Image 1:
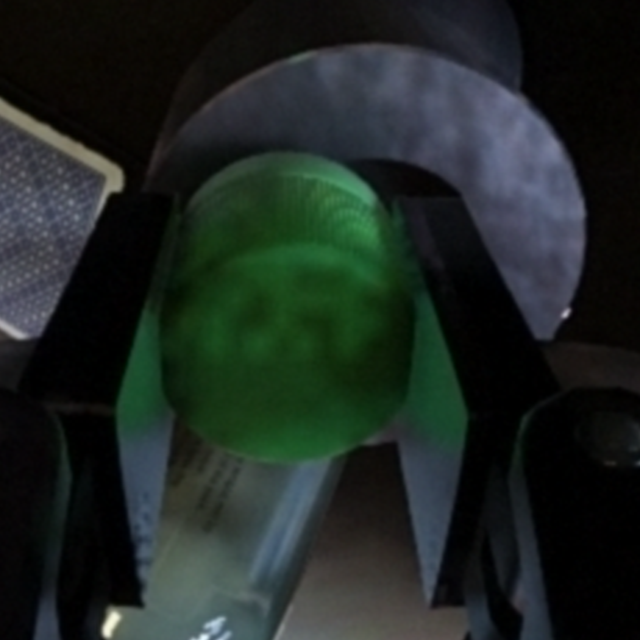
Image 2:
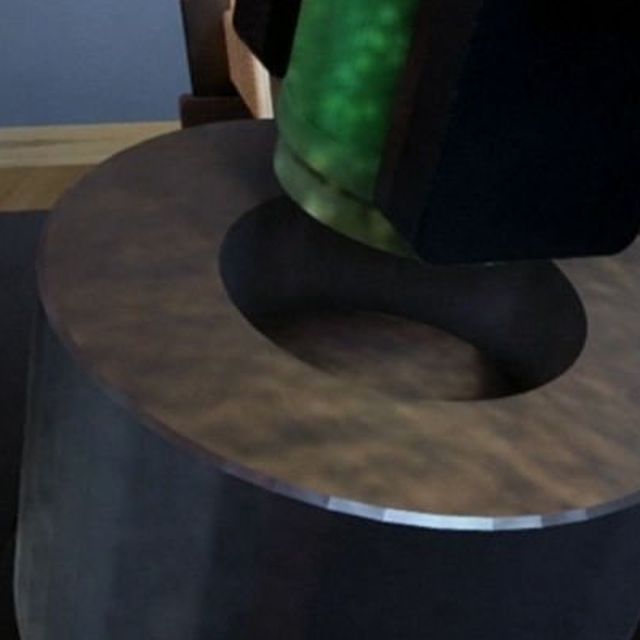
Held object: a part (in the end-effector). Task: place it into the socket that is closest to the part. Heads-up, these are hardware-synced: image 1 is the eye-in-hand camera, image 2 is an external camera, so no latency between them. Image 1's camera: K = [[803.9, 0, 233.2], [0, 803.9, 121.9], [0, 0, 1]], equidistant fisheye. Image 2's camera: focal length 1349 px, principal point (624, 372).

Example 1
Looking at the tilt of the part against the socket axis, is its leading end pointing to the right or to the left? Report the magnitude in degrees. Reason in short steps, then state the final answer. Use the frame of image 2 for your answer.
Leading end at (415, 190)
10 mm back along its center line: (443, 88)
If it were straight, that would be at (440, 88)
The difference has a component of 2.2 px to the right
At about 12.0 px/mm, that's 2.2 / 12.0 = 0.2 mm
Its back end leans asin(0.2 / 10) = 1° that way, so its leading end points to the left
=> left, 1°

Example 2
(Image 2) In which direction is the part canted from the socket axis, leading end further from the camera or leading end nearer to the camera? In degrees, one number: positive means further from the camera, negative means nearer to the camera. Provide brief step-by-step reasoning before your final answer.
If it were straight, the part would be seen about 62° from end-on
It's seen about 63° from end-on
Its back end leans 63 - 62 = 1° further from the camera, so its leading end points nearer to the camera
=> -1

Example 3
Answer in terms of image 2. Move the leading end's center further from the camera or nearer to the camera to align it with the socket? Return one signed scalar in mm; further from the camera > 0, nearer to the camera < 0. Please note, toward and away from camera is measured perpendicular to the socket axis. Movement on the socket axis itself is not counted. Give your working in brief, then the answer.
Image 2: leading end at (415, 190), socket at (409, 284)
Image 1: leading end at (284, 252), socket at (364, 275)
Let g be the gap along the axis, d the offset away from image 2's camera, and s the offset to the right in image 2
s ≈ -1.4 mm
In image 2 it looks 8.2 mm out along the axis: 0.85 g + 0.53 d = 8.2
In image 1 it looks -4.5 mm out along the axis: 0.52 g - 0.63 d - 0.57 s = -4.5
Solving: g = 2.9 mm, d = 10.8 mm
=> -10.8
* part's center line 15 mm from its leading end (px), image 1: (286, 322)
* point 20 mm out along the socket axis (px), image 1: (385, 376)
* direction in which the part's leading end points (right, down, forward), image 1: [0.04, -0.31, 0.95]
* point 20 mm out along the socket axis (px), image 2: (465, 66)
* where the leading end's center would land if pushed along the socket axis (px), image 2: (409, 218)
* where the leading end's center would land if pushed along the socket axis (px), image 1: (284, 240)
